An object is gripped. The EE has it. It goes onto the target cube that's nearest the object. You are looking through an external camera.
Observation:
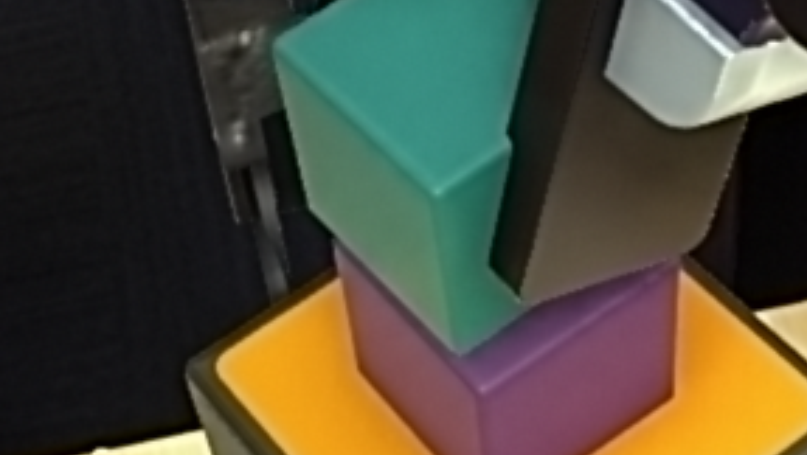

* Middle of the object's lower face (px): (479, 214)
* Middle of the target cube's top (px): (502, 245)
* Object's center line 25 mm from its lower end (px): (458, 43)
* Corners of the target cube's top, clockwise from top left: (326, 233), (523, 110), (687, 258), (479, 396)
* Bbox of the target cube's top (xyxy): [326, 110, 687, 396]
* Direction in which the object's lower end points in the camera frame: [0.17, 0.61, 0.77]
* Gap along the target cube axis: 1.3 mm
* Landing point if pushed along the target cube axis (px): (480, 222)
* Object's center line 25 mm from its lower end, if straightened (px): (464, 42)
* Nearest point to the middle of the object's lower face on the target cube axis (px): (502, 237)

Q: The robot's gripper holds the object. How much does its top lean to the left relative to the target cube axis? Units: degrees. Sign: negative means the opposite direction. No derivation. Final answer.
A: 1

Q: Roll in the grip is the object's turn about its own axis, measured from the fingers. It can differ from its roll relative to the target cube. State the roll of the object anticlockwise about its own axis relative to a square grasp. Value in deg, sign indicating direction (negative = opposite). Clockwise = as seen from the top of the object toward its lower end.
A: 6

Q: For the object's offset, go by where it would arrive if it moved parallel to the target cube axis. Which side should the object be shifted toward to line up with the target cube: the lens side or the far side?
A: the lens side

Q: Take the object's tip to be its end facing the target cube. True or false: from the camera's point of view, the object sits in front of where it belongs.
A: False

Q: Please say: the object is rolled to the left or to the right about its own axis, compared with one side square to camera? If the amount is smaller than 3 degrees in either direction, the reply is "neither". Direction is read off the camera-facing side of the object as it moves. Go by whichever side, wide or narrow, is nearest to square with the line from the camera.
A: Right

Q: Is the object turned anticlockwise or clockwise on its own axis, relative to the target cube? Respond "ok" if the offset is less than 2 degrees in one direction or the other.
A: ok

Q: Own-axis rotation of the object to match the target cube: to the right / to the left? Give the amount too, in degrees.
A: Left, 1 degree
